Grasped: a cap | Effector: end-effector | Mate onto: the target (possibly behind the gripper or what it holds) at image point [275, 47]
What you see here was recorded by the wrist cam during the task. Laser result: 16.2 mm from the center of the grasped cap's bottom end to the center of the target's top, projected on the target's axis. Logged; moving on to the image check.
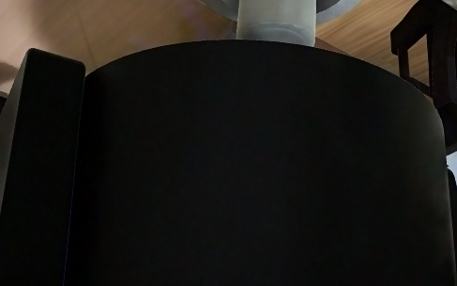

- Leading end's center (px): (248, 140)
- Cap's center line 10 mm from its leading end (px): (244, 208)
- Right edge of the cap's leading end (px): (437, 150)
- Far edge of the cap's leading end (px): (246, 204)
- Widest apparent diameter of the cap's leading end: 377 px
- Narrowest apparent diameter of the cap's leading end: 166 px
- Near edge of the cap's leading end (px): (251, 36)
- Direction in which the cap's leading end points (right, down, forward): [0.09, -0.87, 0.48]
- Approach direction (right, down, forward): [0.10, -0.87, 0.49]
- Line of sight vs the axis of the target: 56 degrees
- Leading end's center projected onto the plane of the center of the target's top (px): (255, 44)
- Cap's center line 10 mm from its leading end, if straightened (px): (243, 207)

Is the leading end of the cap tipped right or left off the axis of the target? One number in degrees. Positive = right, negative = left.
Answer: -1

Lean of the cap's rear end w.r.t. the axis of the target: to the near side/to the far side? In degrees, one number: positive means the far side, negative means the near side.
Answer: 1

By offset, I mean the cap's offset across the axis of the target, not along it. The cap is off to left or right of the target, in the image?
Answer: Left

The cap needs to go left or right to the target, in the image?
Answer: Right

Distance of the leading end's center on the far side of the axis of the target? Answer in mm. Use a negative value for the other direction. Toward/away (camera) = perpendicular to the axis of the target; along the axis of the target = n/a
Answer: 0

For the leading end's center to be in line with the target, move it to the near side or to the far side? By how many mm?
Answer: 0 mm
